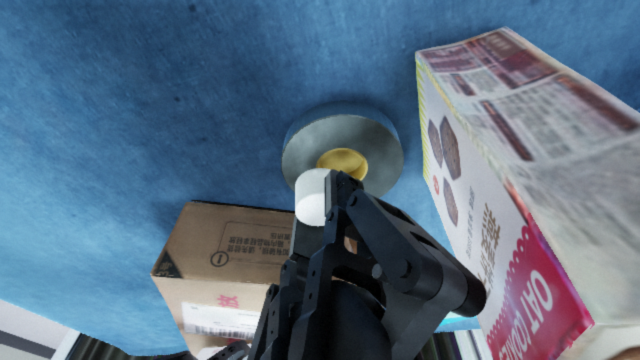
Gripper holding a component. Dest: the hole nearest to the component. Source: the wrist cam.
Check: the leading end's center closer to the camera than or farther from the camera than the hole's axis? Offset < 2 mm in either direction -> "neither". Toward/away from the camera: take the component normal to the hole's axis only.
neither
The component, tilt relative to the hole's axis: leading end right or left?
left
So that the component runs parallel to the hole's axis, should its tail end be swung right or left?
left
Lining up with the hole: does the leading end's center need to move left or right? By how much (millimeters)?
right, 16.6 mm
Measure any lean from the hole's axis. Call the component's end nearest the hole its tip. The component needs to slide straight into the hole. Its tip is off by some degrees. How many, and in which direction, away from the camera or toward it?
3 degrees, toward the camera.
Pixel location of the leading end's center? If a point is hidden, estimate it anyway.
(318, 184)
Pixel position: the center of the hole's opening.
(341, 169)
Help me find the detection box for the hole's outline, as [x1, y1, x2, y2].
[317, 149, 365, 186]
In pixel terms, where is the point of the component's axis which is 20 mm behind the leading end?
(321, 206)
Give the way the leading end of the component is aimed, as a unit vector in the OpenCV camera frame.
[-0.11, -0.71, 0.69]
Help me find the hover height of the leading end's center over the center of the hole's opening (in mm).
15.1 mm
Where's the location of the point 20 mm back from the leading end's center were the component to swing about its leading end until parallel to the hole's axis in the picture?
(317, 206)
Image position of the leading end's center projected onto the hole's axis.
(342, 183)
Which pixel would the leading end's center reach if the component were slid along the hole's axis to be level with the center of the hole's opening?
(318, 169)
